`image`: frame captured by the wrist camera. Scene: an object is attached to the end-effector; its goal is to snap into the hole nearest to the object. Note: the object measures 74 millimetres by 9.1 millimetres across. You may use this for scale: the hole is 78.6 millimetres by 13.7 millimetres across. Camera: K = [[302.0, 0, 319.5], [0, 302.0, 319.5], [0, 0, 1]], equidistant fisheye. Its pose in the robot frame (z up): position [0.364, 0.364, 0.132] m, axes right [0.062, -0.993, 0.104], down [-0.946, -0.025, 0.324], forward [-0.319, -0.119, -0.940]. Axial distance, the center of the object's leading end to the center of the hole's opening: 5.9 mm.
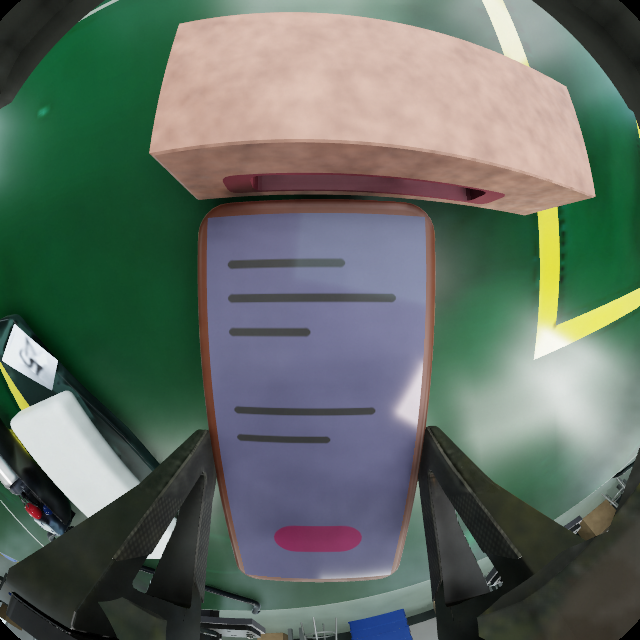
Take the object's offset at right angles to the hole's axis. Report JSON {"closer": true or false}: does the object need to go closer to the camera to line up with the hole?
{"closer": false}
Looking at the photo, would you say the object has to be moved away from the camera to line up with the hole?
Yes
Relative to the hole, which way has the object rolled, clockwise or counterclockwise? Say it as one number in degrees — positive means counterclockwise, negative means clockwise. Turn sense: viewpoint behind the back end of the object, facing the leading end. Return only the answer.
6
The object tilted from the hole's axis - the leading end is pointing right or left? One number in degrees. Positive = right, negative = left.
1
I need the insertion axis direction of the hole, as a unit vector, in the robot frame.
[0.97, 0.06, -0.23]
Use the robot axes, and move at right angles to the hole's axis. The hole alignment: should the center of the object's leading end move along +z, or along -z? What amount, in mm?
1.1 mm +z
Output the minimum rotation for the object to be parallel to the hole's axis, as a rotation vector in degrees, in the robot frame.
[0, 1, 1]
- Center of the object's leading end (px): (316, 201)
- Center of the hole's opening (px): (376, 184)
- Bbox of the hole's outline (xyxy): [248, 176, 489, 201]
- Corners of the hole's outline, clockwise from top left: (248, 176), (489, 192), (469, 201), (253, 190)
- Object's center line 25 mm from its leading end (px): (316, 281)
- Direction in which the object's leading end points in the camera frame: [0.00, -0.99, -0.11]
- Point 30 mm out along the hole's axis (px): (380, 277)
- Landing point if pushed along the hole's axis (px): (315, 183)
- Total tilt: 1°
